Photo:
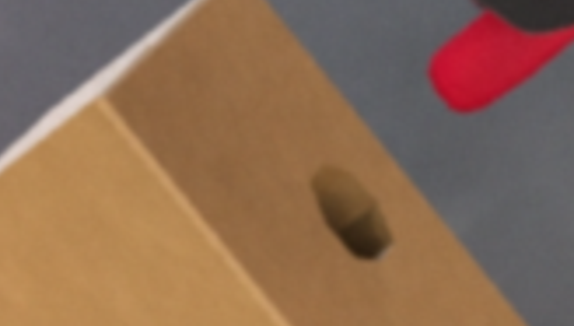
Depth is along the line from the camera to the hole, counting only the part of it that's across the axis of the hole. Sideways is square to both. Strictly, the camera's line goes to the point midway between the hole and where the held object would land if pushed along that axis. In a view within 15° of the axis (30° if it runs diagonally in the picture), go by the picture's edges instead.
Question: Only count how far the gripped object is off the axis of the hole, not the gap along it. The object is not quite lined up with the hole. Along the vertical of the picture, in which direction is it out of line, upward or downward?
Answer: Upward
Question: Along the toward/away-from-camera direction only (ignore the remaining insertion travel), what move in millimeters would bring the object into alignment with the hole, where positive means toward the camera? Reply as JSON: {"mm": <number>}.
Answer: {"mm": -2.8}
